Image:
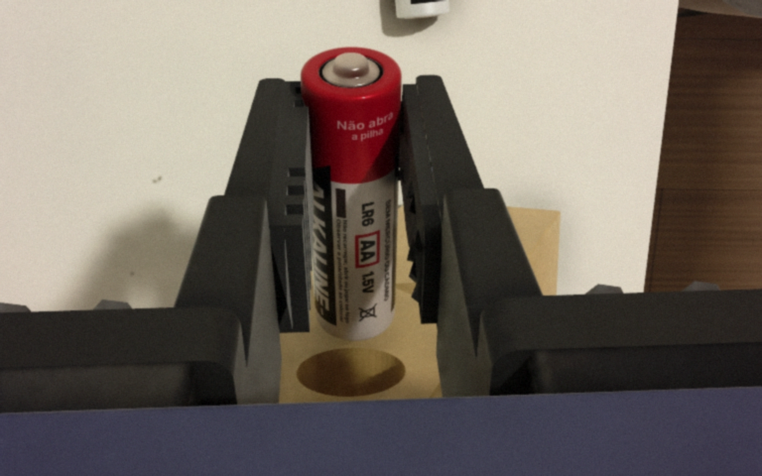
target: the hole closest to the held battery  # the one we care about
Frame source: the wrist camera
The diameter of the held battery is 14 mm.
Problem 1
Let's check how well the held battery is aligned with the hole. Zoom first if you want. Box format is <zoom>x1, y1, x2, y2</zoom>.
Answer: <zoom>10, 16, 470, 476</zoom>
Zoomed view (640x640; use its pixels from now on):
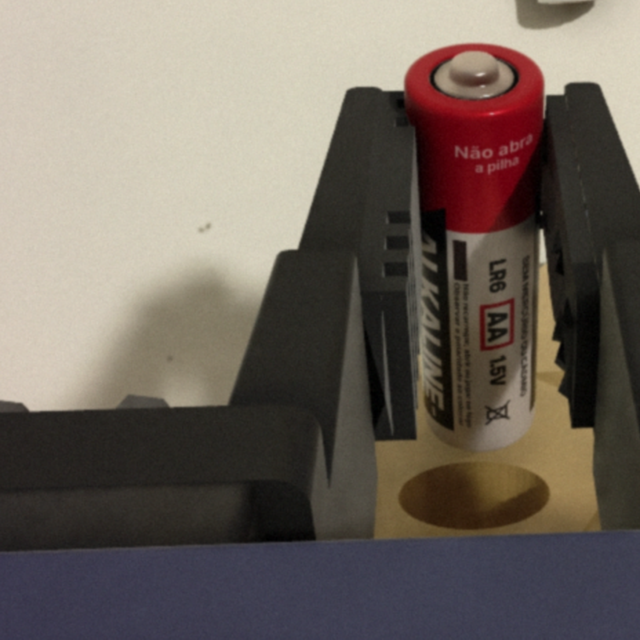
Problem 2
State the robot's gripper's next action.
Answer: Swing the held battery's tail end 24° farther from the camera, pivoting on its leading end. Move the held battery 11.6 mm closer to the camera. Then slide it straight in.
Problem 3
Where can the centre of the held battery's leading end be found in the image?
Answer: (479, 414)
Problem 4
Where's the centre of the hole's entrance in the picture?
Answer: (474, 493)
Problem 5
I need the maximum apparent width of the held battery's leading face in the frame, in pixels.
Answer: 111 px
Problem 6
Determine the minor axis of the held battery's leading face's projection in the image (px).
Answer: 81 px
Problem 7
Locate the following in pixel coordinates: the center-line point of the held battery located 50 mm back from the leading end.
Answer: (473, 65)
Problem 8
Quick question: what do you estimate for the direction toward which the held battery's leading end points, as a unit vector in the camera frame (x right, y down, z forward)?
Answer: [-0.01, 0.75, 0.67]
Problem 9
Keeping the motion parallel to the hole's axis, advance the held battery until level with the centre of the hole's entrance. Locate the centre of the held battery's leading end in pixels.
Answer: (480, 452)
